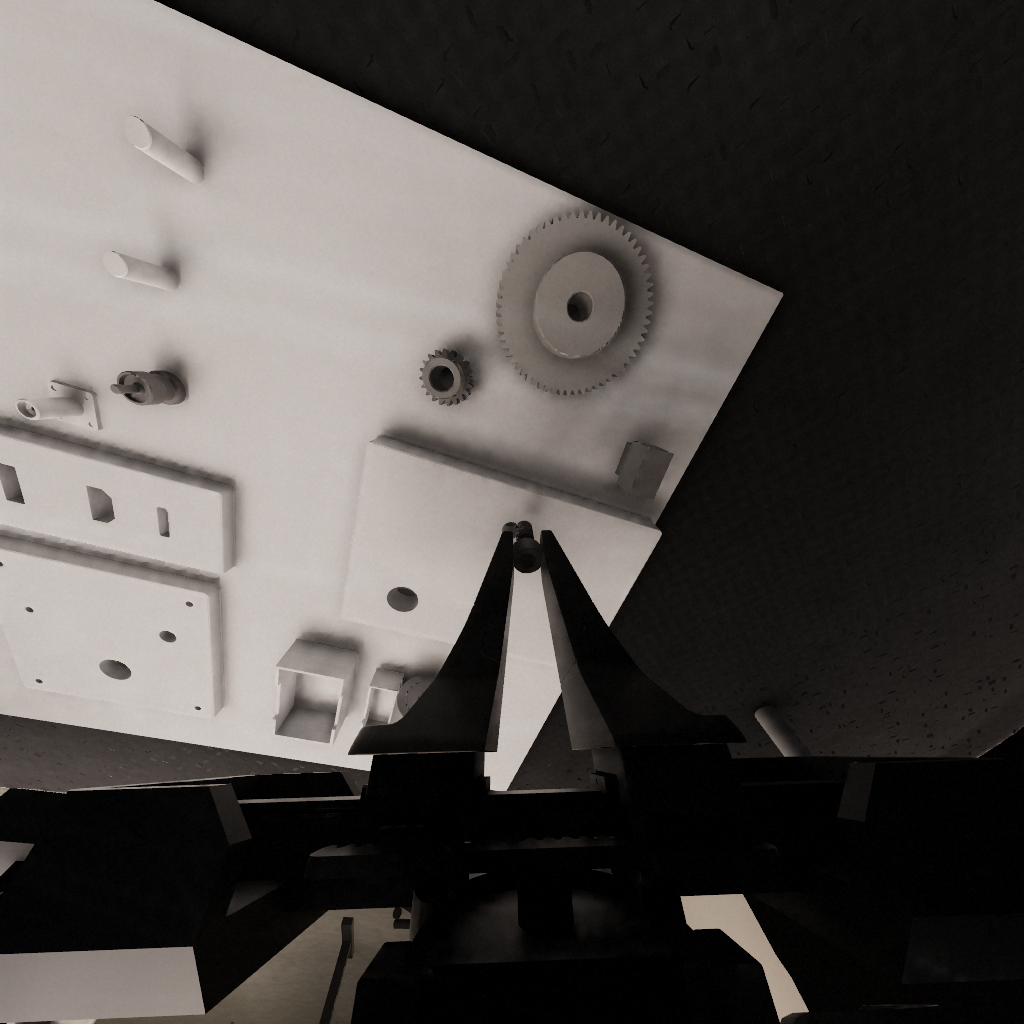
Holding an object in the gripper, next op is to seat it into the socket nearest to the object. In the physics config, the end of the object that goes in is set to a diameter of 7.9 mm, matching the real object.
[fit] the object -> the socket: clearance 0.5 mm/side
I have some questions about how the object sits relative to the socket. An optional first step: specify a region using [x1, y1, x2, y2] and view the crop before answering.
[480, 460, 580, 560]
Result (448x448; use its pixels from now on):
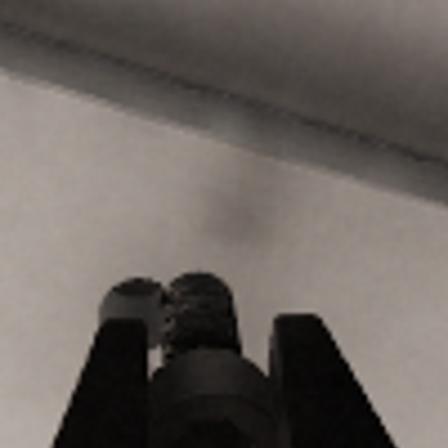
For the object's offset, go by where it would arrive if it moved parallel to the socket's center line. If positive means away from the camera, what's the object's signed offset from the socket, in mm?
-4.7 mm
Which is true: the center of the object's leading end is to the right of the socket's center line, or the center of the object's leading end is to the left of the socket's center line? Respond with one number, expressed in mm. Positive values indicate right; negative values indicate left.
6.3
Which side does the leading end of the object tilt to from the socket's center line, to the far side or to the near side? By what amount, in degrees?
2° to the near side
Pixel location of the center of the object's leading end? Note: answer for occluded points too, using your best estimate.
x=195, y=302
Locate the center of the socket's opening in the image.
x=139, y=315
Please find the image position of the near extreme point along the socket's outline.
x=135, y=279
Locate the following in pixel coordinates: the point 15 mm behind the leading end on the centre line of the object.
x=204, y=374
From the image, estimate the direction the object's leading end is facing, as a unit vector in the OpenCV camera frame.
[-0.02, -0.42, 0.91]
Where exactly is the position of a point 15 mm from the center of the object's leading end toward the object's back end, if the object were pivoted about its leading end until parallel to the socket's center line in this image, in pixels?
x=205, y=370
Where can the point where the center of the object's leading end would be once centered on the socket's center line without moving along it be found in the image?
x=141, y=346
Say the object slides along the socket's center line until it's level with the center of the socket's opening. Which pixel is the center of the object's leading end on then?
x=191, y=272
